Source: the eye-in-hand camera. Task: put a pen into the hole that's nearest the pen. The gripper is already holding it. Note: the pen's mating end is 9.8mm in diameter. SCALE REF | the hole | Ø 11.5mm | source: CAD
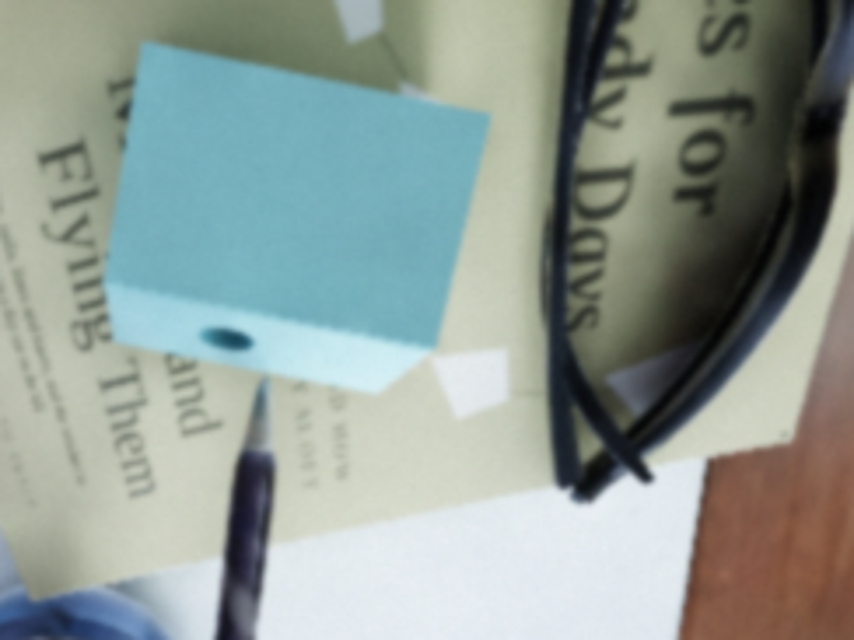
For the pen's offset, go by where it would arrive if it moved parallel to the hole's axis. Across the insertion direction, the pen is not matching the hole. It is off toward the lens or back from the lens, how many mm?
Back from the lens, 8.1 mm.

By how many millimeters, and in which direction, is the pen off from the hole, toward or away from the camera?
8.1 mm away from the camera

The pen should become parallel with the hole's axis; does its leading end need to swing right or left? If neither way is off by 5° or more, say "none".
right

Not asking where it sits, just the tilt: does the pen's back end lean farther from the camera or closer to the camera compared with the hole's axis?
farther

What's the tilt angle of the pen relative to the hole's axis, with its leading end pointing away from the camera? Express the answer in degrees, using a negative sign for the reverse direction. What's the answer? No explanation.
-14

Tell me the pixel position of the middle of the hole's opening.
(225, 339)

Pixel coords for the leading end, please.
(265, 375)

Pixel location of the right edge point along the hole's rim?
(254, 344)

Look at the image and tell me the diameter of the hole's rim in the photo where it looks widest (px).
59 px

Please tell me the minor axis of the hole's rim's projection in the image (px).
20 px

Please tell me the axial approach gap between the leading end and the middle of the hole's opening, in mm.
3.0 mm

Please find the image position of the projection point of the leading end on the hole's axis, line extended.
(222, 355)

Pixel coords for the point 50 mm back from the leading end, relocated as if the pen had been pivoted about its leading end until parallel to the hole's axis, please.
(218, 610)

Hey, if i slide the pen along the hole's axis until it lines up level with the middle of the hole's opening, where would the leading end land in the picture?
(268, 360)
